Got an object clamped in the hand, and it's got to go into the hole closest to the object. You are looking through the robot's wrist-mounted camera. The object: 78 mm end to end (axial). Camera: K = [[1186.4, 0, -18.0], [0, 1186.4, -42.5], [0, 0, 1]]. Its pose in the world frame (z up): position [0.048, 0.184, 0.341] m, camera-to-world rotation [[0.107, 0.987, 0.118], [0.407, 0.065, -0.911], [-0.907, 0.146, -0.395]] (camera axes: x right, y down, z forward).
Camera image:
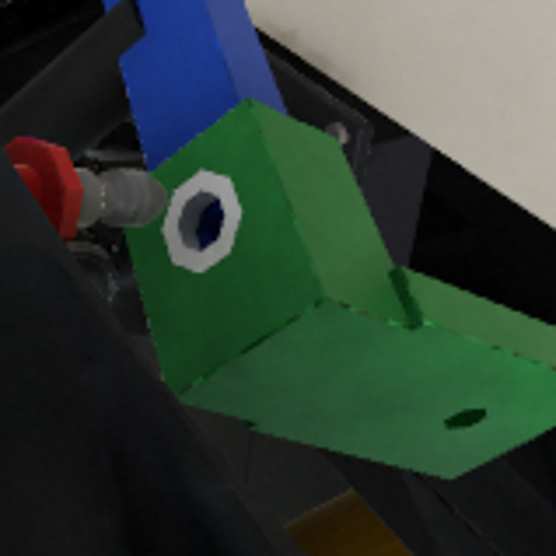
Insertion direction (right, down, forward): [0.77, 0.37, 0.52]
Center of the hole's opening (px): (201, 221)
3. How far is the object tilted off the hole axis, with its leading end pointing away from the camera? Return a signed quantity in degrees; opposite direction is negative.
11
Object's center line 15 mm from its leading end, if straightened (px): (56, 159)
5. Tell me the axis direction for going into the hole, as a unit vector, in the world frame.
[0.51, -0.13, -0.85]
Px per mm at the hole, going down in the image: 9.0
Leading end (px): (157, 198)
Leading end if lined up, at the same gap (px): (156, 204)
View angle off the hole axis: 45°
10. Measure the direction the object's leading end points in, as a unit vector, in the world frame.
[0.29, -0.31, -0.90]
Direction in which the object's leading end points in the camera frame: [0.72, 0.14, 0.68]
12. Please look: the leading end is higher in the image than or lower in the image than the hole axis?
Higher
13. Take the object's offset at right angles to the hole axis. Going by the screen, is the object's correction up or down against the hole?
The correction is down on the screen.
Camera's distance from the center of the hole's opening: 13.9 cm
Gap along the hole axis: 7 mm
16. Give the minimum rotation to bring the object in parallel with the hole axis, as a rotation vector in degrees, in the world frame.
[9, -12, 7]
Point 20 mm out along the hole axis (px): (70, 171)
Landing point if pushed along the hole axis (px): (202, 215)
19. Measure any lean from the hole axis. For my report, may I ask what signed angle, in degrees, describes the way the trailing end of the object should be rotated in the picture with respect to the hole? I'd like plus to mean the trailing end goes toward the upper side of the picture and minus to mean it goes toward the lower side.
+13°
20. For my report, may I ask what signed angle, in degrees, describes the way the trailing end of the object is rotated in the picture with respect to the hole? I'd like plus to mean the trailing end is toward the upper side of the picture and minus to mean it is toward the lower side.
-13°
